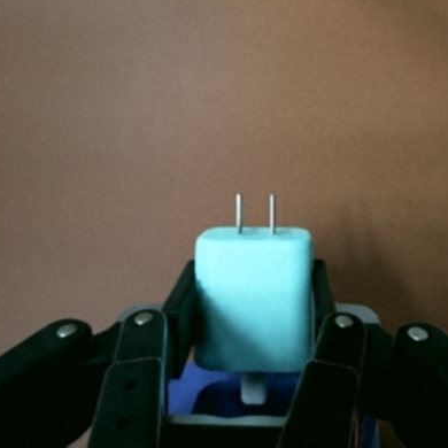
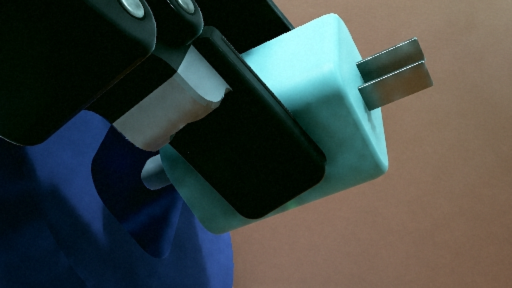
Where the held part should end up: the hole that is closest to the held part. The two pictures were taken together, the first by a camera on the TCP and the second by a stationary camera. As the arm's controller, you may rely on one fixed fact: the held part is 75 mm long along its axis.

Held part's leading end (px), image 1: (254, 401)
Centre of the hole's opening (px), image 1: (253, 403)
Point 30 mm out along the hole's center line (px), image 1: (248, 319)
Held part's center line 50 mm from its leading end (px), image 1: (255, 259)
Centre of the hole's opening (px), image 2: (144, 176)
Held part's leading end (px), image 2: (146, 176)
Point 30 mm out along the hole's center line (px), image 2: (242, 124)
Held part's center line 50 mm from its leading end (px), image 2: (322, 103)
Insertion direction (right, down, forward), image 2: [-0.85, 0.43, 0.29]
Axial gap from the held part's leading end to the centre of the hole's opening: 0.5 mm
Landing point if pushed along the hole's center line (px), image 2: (145, 177)
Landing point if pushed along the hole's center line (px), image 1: (254, 403)
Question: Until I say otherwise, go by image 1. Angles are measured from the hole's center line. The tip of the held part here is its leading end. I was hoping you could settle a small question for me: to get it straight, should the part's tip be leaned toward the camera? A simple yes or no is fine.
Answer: No
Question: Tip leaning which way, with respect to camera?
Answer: Toward the camera.
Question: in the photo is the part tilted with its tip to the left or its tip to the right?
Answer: left
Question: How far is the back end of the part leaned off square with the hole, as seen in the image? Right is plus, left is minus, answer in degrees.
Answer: 4°
